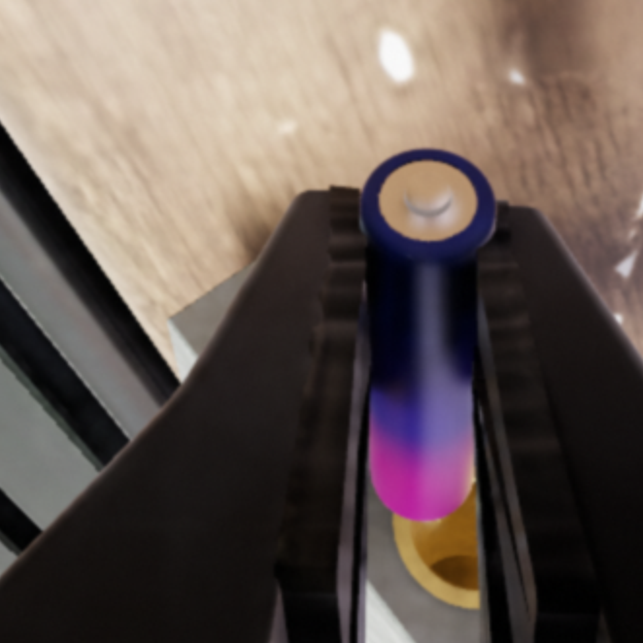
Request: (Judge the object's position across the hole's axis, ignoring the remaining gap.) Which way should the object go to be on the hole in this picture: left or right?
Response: right

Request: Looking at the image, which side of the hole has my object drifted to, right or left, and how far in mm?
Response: Left, 5.5 mm

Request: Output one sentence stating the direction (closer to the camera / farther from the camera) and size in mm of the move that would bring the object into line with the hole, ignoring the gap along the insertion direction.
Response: Move it 0.7 mm farther from the camera.

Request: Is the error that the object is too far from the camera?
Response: No

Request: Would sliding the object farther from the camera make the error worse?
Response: No
